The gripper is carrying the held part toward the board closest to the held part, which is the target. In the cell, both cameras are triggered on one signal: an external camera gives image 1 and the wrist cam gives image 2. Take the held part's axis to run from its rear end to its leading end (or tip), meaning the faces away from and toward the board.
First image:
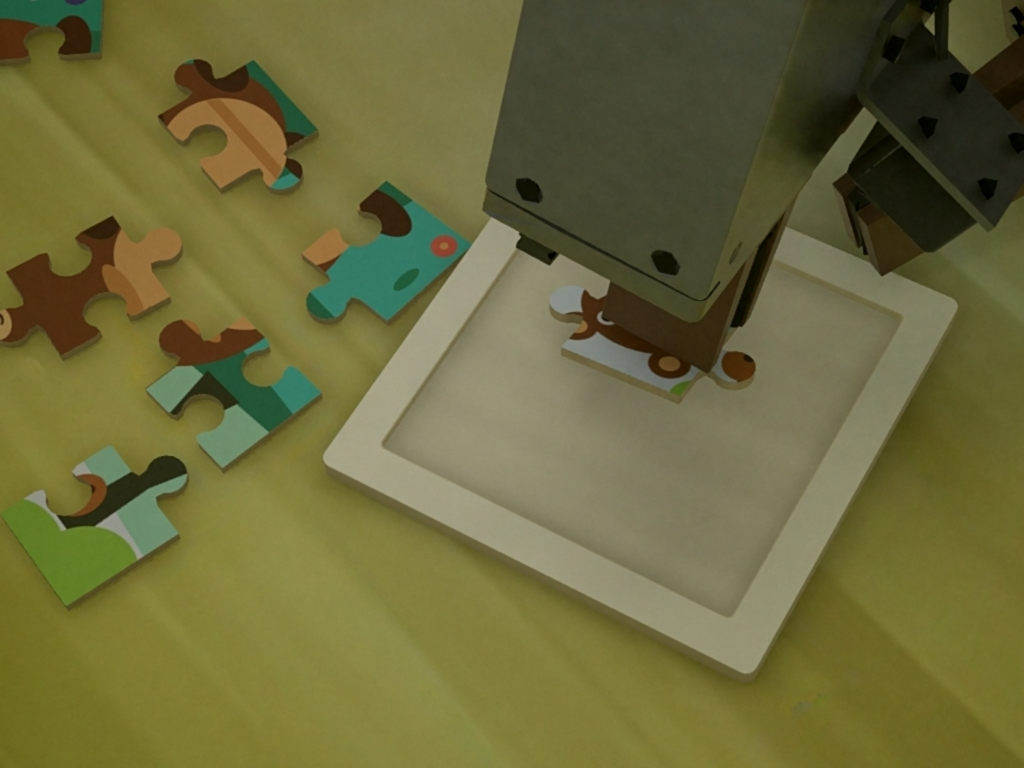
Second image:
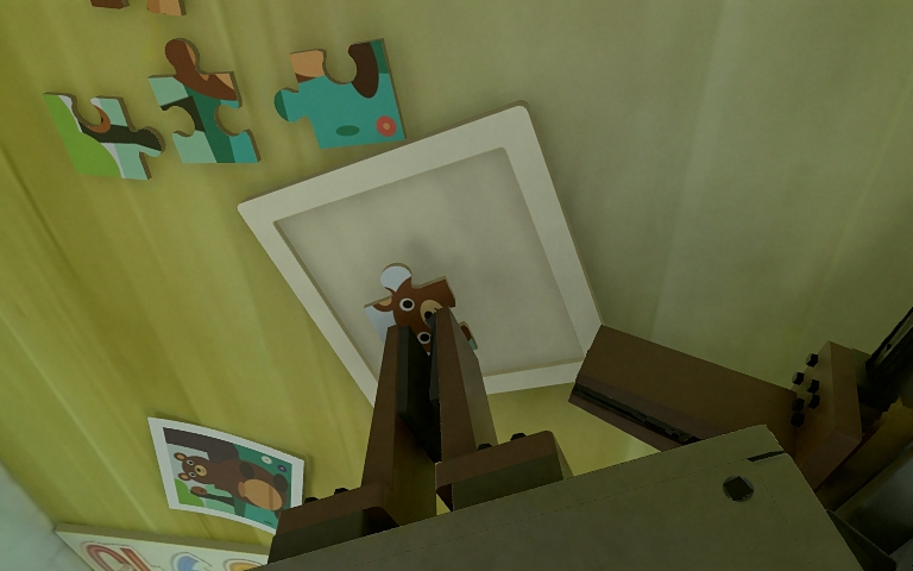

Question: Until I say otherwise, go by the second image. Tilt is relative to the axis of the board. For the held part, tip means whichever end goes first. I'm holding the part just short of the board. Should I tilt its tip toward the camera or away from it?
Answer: Toward the camera.
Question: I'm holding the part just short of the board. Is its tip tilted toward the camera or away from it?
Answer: Away from the camera.
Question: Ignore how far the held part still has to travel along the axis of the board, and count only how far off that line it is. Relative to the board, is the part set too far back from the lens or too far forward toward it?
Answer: Too far back from the lens, 0.7 mm.
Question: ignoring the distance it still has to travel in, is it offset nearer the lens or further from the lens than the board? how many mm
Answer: further from the lens, 0.7 mm
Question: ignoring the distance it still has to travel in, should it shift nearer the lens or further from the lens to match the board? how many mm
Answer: nearer the lens, 0.7 mm
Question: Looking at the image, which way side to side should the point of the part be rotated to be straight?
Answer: Right
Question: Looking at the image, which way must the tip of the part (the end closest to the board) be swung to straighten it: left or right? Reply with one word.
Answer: right
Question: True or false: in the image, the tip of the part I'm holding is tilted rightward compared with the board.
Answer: False
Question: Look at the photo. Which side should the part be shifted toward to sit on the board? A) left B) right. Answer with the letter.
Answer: A
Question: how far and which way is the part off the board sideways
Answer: 0.7 mm right
